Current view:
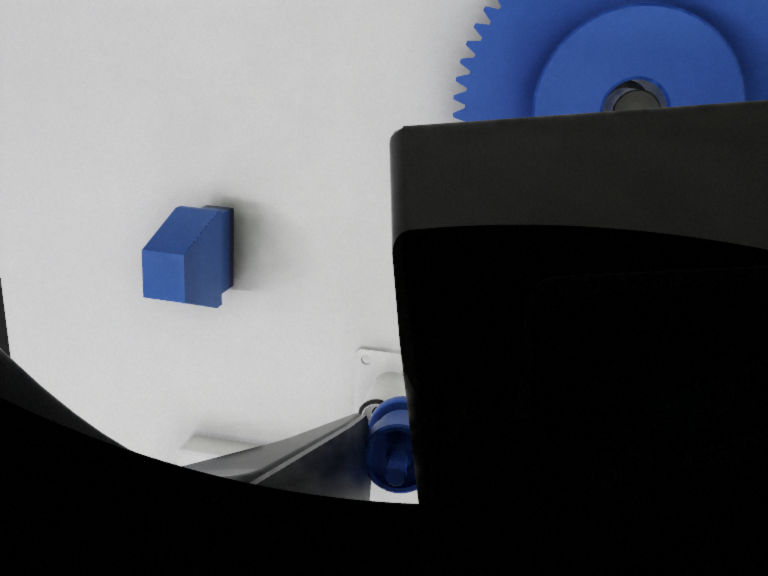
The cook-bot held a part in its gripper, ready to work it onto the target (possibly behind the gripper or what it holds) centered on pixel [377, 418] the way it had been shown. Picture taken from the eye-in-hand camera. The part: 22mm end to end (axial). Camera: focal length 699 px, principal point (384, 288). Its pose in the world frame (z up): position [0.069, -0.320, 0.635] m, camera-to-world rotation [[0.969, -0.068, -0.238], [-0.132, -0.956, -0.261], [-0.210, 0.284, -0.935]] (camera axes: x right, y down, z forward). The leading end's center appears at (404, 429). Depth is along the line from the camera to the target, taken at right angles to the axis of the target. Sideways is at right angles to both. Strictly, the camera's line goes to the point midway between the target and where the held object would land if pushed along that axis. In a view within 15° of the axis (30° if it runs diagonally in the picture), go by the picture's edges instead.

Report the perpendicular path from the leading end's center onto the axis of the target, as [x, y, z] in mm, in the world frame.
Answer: [-5.7, 1.9, 0.0]
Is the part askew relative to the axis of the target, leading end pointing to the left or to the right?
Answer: Left
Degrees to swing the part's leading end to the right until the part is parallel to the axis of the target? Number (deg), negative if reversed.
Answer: +3.6
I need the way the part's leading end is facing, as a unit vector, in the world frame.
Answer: [-0.13, -0.11, -0.99]
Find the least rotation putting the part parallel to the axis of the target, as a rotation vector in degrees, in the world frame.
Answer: [6, -7, 0]
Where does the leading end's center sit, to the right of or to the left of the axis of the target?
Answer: Right
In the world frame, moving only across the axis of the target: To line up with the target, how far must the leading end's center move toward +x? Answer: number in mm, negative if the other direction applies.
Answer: -5.7
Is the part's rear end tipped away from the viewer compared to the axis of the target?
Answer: No
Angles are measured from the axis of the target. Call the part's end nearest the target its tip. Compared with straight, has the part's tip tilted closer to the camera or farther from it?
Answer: Farther from the camera.
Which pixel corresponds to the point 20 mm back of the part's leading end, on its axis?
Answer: (396, 471)
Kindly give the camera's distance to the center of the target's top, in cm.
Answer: 14.7 cm
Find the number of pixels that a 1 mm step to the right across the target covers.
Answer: 4.8
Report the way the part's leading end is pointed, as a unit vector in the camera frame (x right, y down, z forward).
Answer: [0.10, -0.17, 0.98]
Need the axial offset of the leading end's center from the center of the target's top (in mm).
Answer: 1.2 mm
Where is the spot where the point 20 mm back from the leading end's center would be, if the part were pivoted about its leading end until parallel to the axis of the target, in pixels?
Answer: (383, 483)
